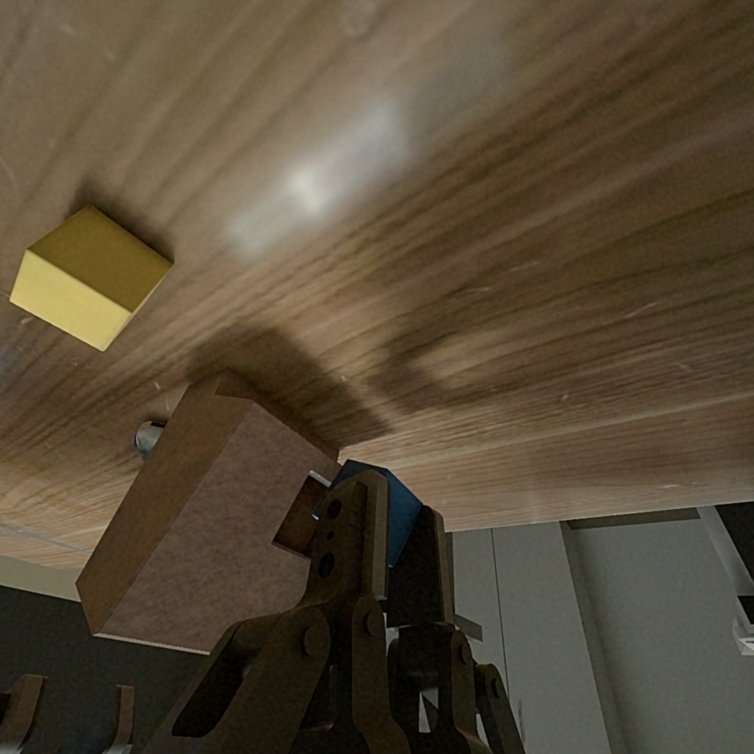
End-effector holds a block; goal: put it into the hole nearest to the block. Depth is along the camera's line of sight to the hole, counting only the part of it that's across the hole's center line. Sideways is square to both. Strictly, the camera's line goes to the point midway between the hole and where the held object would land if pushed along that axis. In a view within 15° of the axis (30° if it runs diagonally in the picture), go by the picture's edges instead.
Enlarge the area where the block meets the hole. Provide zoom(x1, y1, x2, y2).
zoom(230, 380, 450, 600)
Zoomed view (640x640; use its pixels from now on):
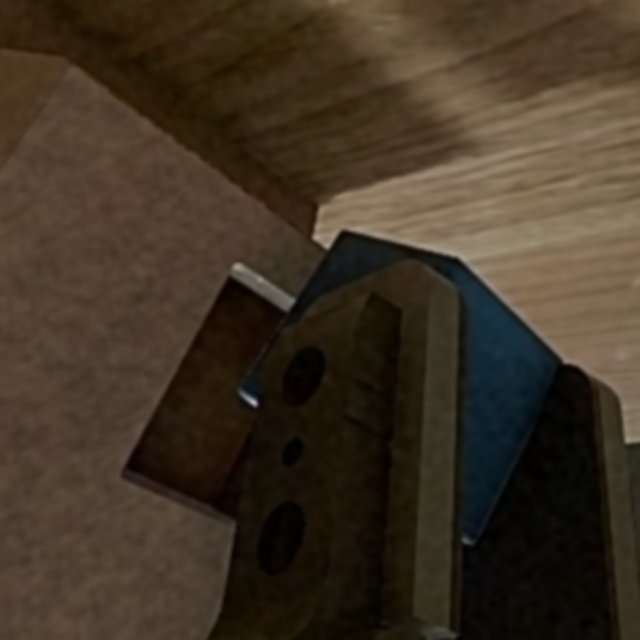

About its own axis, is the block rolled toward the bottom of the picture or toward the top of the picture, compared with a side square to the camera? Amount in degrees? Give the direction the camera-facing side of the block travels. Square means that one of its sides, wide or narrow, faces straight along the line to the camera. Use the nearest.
14° up

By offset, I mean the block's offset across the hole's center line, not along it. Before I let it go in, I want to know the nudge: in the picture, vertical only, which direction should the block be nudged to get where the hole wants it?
Down

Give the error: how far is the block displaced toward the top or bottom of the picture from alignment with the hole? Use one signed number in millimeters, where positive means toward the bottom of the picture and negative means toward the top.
-11.0 mm

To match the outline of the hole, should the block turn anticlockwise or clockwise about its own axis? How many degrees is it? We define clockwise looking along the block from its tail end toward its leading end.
6° anticlockwise

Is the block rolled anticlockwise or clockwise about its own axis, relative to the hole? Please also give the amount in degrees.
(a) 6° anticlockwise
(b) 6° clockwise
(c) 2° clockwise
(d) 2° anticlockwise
b

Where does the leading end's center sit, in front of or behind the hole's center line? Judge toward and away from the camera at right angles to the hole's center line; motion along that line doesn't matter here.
behind

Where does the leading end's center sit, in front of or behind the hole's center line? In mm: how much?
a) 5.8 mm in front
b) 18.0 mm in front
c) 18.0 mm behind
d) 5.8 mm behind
d

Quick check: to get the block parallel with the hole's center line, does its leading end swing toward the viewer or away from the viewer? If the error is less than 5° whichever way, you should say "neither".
toward

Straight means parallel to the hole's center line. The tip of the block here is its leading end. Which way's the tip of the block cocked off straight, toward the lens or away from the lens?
Away
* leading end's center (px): [347, 353]
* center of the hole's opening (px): [253, 404]
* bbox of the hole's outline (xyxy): [117, 260, 364, 543]
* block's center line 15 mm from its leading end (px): [414, 380]
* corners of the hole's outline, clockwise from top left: [236, 260], [364, 345], [270, 543], [117, 477]
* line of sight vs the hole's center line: 42°
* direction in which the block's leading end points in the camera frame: [-0.64, 0.03, 0.77]
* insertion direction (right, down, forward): [-0.72, -0.02, 0.70]
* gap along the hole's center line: 7.4 mm
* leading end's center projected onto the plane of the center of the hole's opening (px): [313, 340]
